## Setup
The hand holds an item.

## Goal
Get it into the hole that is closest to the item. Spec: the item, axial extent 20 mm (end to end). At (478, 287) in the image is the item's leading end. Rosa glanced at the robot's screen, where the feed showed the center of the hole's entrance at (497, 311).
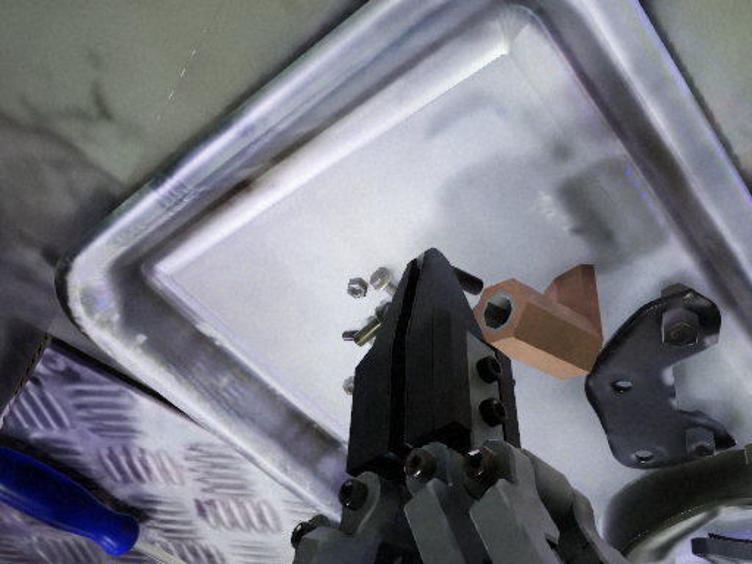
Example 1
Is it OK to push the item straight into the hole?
Not yet. Tilt the item's rear end 3.8° toward the camera, pivoting on its leading end. Shift the item 3.4 mm down in the image and 3.4 mm toward the camera. Then guide it straight in.

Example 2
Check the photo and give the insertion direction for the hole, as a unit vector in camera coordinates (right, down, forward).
[0.76, 0.35, 0.55]

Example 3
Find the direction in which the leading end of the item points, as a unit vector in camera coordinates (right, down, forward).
[0.80, 0.35, 0.50]

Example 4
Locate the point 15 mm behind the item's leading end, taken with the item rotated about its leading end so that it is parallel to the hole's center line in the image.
(437, 267)
